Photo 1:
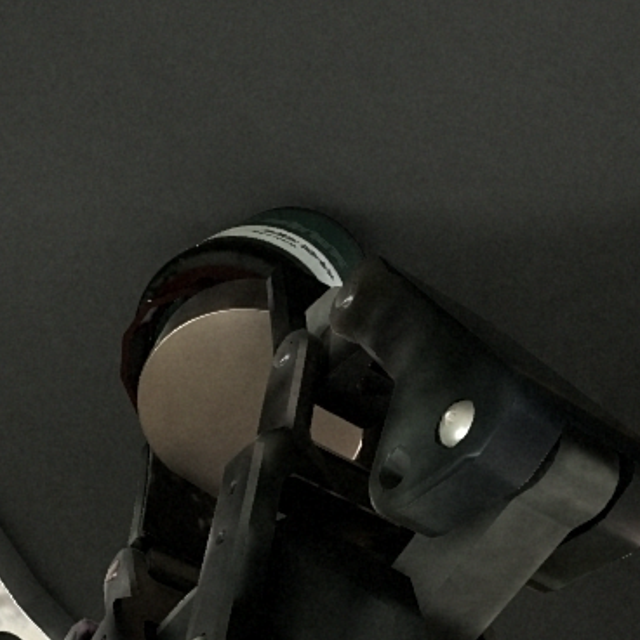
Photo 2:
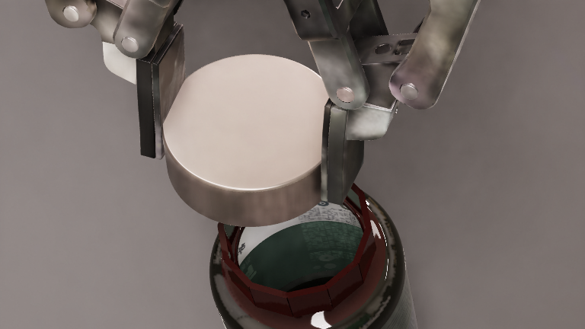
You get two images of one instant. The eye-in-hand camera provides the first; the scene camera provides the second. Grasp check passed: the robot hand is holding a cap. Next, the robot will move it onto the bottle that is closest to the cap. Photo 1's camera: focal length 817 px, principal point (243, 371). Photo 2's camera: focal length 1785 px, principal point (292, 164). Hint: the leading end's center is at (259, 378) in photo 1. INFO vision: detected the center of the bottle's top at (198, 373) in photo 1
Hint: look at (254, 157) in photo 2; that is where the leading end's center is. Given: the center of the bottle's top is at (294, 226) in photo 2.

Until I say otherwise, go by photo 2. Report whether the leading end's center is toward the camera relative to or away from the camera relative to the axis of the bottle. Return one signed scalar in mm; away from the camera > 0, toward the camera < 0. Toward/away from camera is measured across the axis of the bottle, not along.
20.8
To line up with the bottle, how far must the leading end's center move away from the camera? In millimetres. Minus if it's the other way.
-20.8
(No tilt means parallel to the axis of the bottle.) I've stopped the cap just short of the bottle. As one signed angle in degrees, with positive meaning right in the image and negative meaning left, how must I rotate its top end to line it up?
-9°
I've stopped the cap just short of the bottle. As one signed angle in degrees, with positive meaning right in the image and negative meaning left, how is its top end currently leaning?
9°
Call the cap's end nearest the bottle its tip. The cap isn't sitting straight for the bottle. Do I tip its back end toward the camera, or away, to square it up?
Toward
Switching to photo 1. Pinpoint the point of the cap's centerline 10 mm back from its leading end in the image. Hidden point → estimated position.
(254, 397)
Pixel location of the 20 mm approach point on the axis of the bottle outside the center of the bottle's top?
(172, 398)
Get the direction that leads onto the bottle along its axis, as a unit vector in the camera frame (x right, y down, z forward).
[0.29, -0.31, 0.90]
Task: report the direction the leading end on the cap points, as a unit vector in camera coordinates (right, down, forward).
[0.14, -0.46, 0.88]
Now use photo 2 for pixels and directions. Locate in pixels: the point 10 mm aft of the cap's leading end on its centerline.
(252, 136)
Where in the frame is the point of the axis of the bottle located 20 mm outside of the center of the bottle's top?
(285, 197)
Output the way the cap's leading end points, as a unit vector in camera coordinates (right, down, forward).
[0.03, 0.63, 0.77]
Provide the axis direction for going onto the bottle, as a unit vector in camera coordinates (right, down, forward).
[0.14, 0.47, 0.87]
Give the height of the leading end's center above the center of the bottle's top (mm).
12.3 mm
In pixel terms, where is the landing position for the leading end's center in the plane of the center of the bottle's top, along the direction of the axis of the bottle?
(260, 176)
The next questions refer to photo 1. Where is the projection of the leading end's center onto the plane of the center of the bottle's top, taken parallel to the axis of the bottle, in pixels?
(271, 363)
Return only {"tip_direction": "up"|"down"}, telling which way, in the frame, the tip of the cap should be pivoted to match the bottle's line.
{"tip_direction": "down"}
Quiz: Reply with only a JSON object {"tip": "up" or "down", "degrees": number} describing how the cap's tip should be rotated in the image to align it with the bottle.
{"tip": "down", "degrees": 9}
